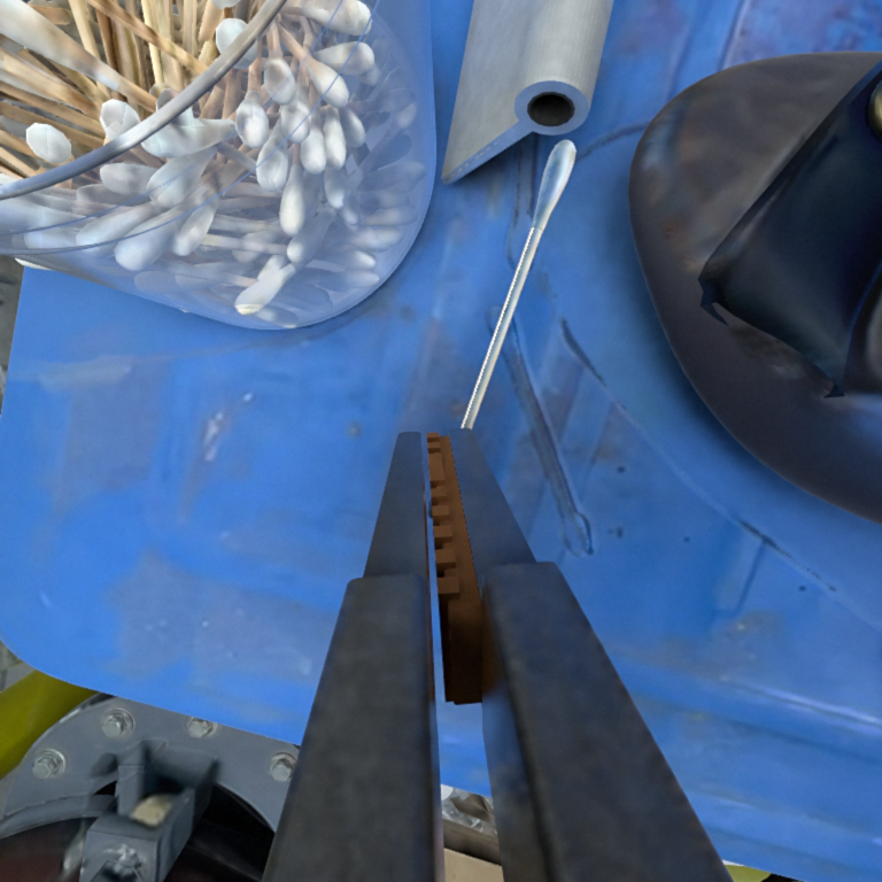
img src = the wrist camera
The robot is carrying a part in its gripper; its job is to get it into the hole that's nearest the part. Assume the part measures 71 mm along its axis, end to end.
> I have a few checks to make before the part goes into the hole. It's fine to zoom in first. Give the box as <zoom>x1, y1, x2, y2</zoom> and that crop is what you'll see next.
<zoom>450, 50, 750, 350</zoom>
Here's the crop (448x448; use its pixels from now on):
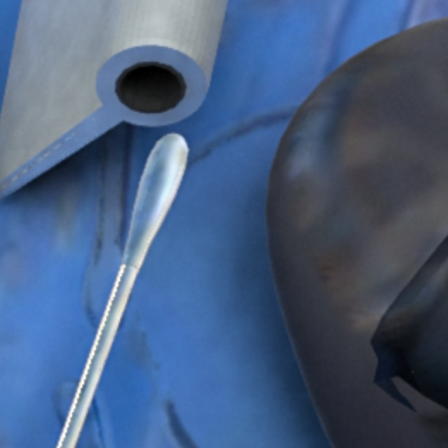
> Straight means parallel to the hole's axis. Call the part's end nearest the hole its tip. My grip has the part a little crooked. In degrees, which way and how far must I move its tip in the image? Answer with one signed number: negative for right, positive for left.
7.8°
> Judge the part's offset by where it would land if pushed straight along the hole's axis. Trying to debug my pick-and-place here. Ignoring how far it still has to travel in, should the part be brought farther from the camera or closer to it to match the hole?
Farther
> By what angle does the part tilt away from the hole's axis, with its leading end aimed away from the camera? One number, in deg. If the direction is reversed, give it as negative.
-0.2
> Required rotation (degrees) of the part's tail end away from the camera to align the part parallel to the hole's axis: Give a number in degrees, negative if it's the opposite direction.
-0.2
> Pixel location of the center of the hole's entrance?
(150, 89)
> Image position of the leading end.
(175, 138)
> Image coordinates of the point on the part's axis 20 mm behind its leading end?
(114, 310)
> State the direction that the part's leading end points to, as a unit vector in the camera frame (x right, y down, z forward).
[0.32, -0.94, -0.13]
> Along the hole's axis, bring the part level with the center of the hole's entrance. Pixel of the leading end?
(187, 83)
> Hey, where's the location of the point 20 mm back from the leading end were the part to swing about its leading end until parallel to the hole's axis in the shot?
(137, 315)
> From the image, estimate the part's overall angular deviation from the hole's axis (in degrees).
7.8
